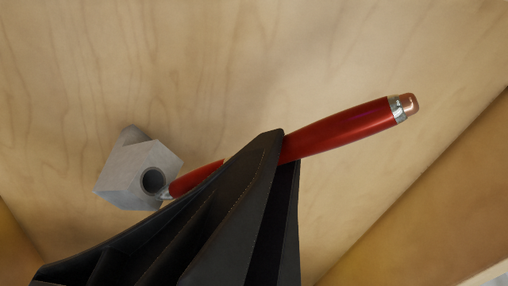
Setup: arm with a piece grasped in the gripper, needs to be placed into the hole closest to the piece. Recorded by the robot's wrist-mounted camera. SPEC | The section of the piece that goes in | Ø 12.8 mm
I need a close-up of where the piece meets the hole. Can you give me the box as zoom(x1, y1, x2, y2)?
zoom(130, 140, 230, 240)
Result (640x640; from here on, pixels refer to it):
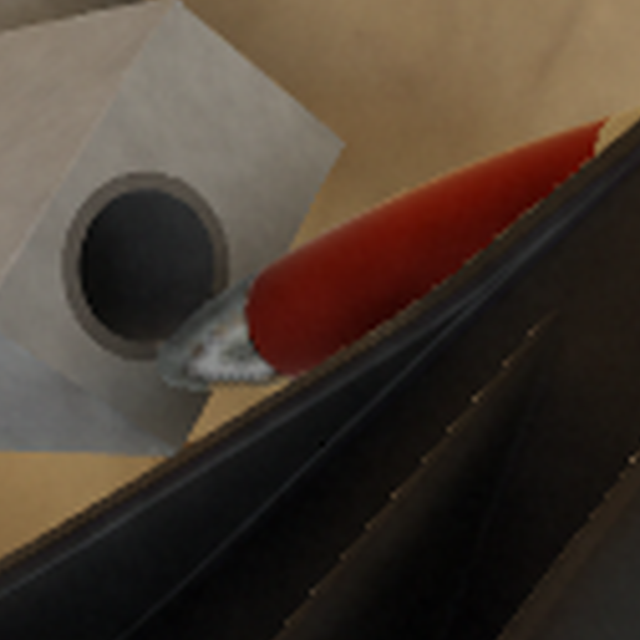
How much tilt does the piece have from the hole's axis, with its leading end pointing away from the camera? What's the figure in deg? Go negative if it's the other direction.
-7
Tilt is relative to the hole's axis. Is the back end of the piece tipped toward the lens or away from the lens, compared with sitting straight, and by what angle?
Away from the lens, 7°
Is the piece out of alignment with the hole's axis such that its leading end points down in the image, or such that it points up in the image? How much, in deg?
13° down
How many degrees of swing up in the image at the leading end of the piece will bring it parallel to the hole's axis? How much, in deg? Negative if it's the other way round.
13
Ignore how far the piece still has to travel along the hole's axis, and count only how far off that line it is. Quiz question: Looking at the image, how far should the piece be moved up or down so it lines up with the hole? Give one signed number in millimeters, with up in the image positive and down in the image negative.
+8.6 mm
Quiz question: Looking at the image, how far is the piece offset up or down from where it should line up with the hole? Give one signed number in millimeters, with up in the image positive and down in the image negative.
-8.6 mm
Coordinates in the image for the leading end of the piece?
[171, 364]
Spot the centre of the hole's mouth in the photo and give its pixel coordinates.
[148, 265]
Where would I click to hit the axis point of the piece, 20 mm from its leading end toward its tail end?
[333, 306]
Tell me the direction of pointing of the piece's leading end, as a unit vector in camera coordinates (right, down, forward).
[-0.81, 0.32, 0.49]
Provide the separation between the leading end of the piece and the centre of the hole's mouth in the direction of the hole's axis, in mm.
2.4
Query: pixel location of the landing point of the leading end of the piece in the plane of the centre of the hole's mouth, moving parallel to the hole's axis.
[156, 365]
